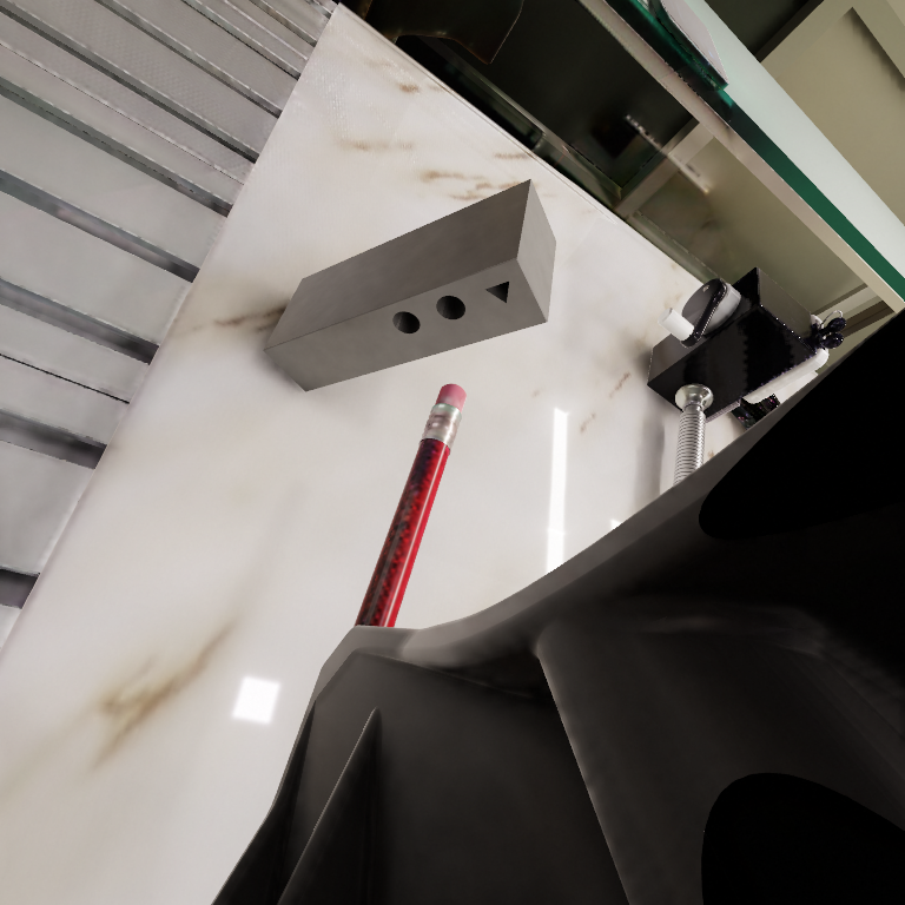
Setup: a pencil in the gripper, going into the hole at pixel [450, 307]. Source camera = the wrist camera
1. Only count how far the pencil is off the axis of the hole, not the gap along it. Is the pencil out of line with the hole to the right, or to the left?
right
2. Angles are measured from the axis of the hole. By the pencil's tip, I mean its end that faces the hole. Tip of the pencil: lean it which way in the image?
Left
